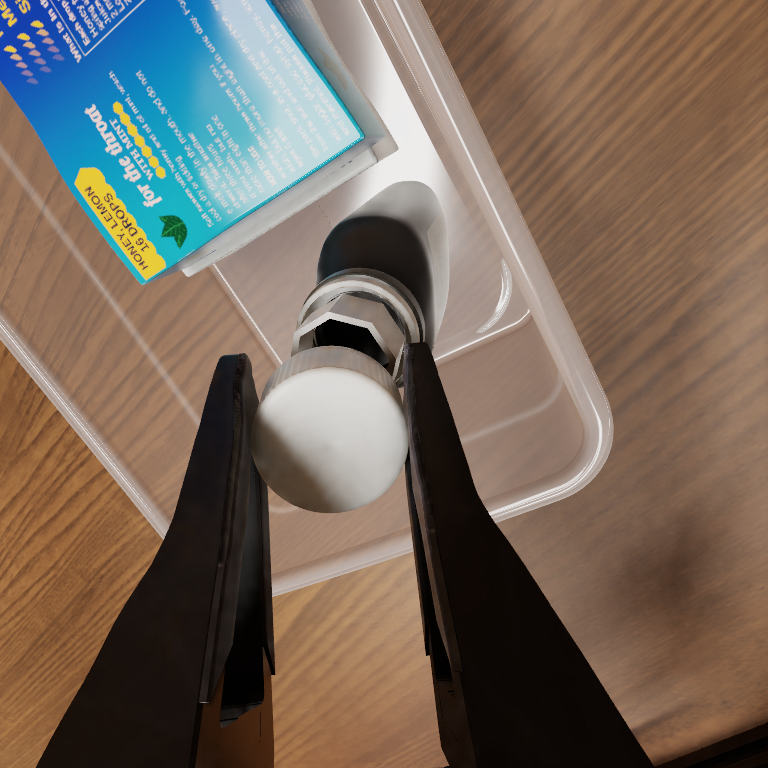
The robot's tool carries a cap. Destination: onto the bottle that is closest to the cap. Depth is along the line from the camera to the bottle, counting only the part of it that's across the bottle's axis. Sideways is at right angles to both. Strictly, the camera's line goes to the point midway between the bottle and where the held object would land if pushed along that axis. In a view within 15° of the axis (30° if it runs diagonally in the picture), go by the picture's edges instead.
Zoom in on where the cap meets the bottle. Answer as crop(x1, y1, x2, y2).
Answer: crop(180, 260, 440, 520)
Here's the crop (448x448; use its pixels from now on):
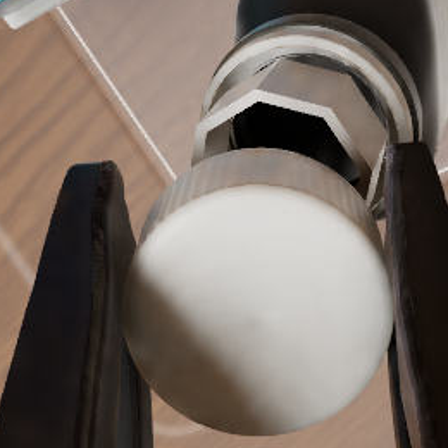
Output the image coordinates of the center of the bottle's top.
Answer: [278, 182]
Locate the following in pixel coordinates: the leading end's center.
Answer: [261, 267]
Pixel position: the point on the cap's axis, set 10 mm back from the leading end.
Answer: [260, 297]
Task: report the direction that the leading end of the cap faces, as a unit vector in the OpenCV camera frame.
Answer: [-0.07, -0.29, 0.96]
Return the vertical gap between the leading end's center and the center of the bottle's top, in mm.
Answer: 9.3 mm
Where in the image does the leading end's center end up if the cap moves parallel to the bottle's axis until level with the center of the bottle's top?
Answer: [280, 232]
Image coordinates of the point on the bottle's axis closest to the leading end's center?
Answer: [258, 214]
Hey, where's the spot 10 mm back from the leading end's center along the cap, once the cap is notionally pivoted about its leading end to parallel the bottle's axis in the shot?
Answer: [238, 310]
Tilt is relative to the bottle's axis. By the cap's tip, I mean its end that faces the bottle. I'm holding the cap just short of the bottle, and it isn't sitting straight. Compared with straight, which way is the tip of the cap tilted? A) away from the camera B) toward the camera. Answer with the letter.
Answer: A
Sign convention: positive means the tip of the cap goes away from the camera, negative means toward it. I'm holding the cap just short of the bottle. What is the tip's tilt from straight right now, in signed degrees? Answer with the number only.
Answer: 15
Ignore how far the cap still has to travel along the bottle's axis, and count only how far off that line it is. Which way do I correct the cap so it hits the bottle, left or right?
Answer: left
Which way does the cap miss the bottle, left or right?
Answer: right
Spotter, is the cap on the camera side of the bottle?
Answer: No
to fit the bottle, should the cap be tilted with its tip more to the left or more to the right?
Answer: right
